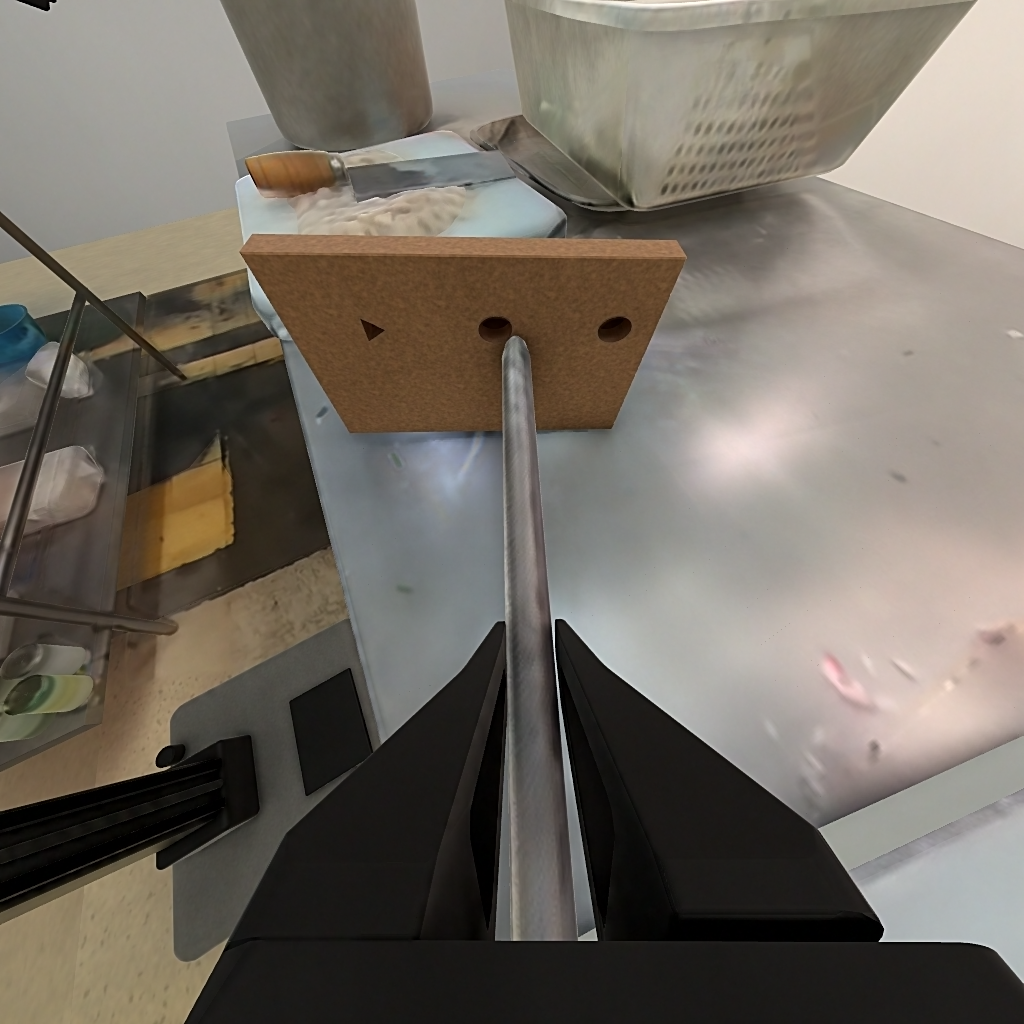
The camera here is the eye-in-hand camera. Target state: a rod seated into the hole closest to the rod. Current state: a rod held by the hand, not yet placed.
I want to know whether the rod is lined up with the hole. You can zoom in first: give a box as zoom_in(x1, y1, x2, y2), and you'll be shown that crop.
zoom_in(450, 310, 570, 430)
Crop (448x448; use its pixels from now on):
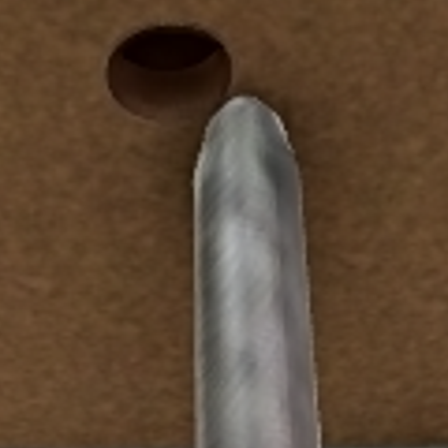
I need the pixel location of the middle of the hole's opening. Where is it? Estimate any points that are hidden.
(169, 75)
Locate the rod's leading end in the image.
(243, 109)
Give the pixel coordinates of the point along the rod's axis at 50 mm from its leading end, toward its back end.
(258, 386)
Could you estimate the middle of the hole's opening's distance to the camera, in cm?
19.0 cm
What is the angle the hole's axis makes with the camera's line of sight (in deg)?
31.8°
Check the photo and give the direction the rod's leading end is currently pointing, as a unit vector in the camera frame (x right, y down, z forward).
[-0.03, -0.91, 0.40]
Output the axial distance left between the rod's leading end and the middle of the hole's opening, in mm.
2 mm
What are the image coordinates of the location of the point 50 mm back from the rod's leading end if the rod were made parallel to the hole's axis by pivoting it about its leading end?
(266, 363)
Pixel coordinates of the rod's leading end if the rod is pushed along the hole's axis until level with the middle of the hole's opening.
(242, 101)
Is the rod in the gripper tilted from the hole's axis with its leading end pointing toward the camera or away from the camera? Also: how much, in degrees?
toward, 4.3°
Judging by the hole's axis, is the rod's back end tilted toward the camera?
no
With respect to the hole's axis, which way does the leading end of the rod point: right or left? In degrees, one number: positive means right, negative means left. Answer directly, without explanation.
1.2
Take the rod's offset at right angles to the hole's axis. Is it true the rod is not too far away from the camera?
No
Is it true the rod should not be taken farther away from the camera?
Yes
